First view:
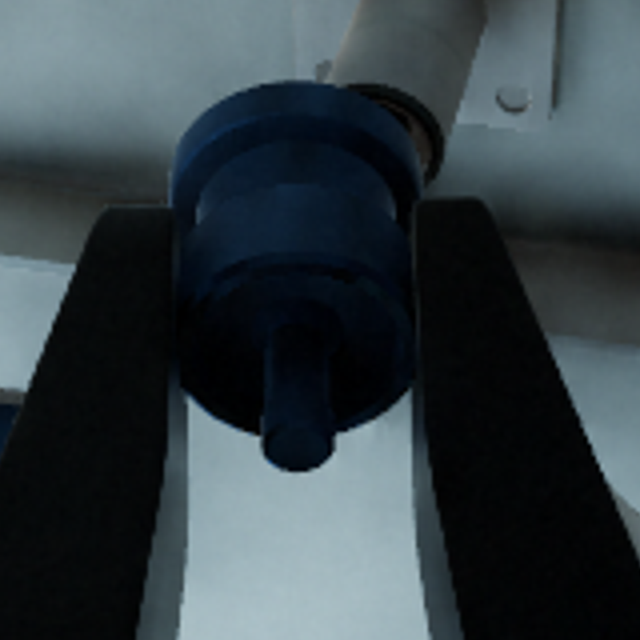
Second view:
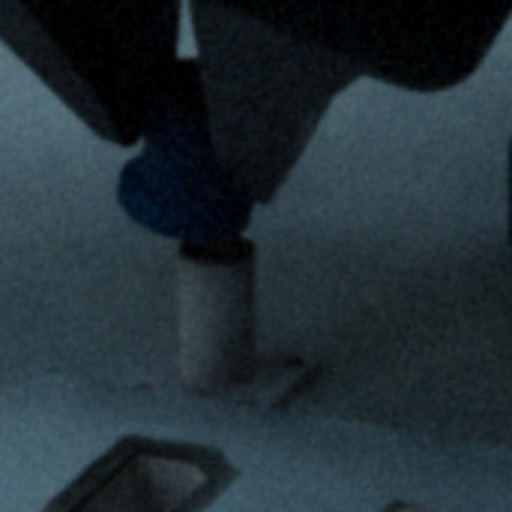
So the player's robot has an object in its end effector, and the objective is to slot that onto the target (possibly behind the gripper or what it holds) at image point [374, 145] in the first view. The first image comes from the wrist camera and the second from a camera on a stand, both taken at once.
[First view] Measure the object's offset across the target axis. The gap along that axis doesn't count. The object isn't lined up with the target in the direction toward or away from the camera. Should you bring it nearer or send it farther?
Nearer
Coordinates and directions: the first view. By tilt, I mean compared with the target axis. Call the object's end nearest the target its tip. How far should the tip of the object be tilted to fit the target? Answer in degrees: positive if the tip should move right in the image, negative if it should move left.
+14°
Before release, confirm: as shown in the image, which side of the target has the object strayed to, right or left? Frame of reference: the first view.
Left
